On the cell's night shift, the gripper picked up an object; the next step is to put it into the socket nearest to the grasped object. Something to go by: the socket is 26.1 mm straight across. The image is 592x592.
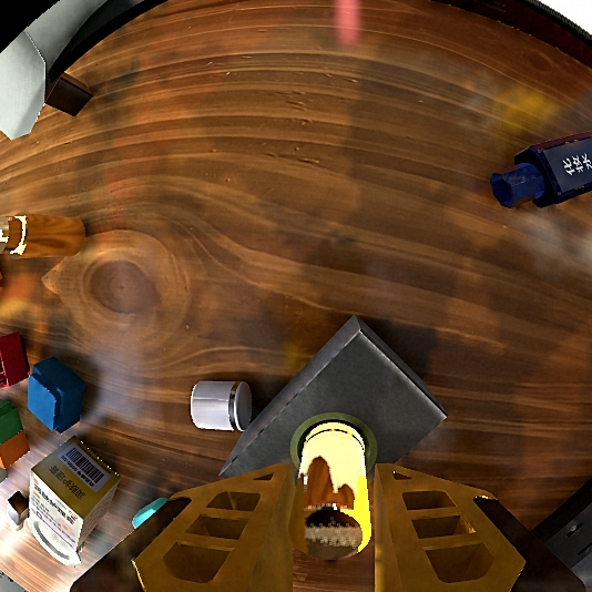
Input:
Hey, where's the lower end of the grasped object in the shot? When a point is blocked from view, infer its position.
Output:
[333, 449]
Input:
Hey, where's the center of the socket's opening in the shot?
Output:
[333, 451]
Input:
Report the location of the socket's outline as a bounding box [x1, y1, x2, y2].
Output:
[297, 419, 370, 480]
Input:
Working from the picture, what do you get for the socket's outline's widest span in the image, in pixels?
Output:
73
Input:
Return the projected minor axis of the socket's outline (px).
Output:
61
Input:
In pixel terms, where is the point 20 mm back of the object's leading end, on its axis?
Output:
[332, 484]
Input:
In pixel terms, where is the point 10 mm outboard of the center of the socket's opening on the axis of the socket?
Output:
[333, 467]
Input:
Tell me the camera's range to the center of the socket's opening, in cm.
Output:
11.5 cm
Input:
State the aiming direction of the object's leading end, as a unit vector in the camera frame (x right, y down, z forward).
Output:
[0.02, -0.31, 0.95]
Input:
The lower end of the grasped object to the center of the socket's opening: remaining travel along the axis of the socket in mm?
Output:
1 mm
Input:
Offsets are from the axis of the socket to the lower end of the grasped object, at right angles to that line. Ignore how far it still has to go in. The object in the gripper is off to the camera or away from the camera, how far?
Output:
To the camera, 2 mm.
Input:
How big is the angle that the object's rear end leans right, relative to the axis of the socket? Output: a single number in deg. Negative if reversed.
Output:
0
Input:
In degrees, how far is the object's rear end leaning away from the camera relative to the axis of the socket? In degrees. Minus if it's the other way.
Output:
1
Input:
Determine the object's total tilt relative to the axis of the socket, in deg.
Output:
1
